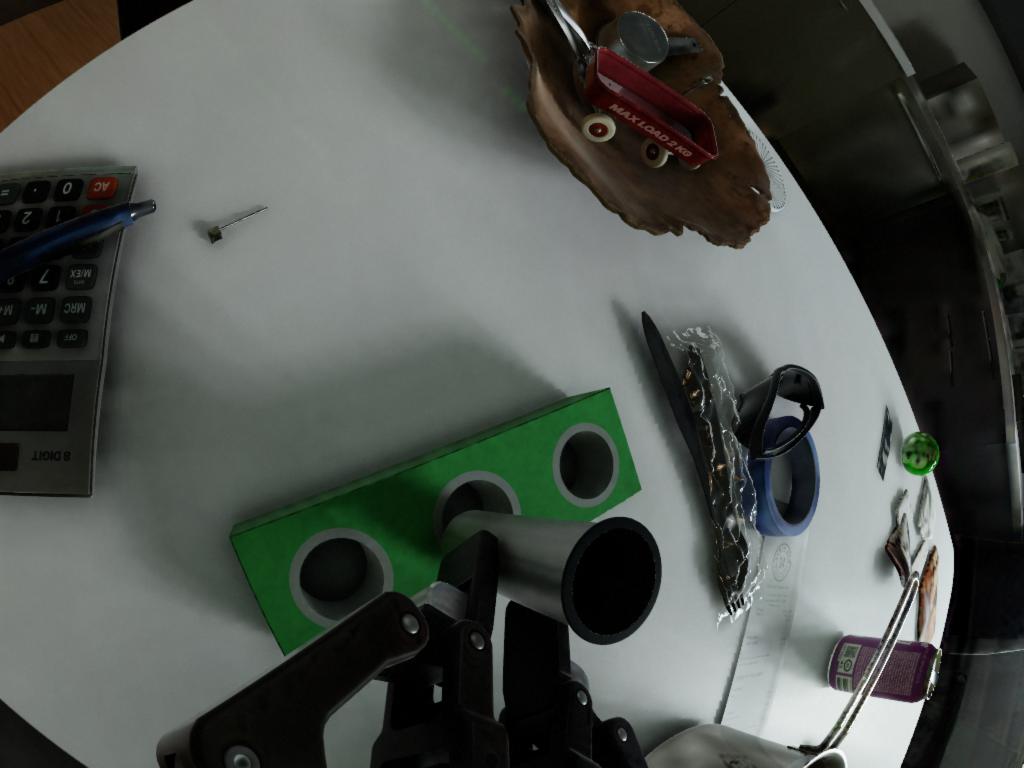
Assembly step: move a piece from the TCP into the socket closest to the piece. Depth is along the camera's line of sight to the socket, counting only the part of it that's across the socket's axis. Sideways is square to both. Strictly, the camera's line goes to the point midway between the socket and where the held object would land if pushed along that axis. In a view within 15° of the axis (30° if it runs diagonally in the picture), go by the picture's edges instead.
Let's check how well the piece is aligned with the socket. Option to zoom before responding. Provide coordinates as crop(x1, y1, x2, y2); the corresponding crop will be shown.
crop(360, 350, 690, 680)
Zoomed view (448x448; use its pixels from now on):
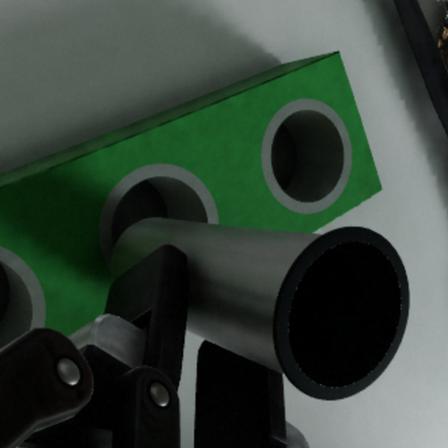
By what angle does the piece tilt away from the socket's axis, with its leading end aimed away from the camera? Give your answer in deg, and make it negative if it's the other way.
0
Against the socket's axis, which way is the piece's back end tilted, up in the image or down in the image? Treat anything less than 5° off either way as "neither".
neither
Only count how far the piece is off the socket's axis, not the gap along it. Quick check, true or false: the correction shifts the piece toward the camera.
False
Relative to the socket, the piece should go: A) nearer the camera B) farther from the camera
B
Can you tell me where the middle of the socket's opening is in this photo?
(161, 229)
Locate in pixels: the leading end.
(153, 263)
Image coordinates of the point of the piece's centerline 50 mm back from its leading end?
(251, 291)
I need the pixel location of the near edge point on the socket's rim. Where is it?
(113, 216)
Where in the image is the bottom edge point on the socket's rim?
(148, 280)
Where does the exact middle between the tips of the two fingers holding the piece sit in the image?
(197, 300)
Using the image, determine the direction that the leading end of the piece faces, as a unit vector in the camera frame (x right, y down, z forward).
[-0.50, 0.16, 0.85]
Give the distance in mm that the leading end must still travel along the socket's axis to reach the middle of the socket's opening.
6.1 mm
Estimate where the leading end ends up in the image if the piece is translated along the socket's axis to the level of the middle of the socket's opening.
(144, 260)
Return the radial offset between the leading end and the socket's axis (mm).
10.6 mm
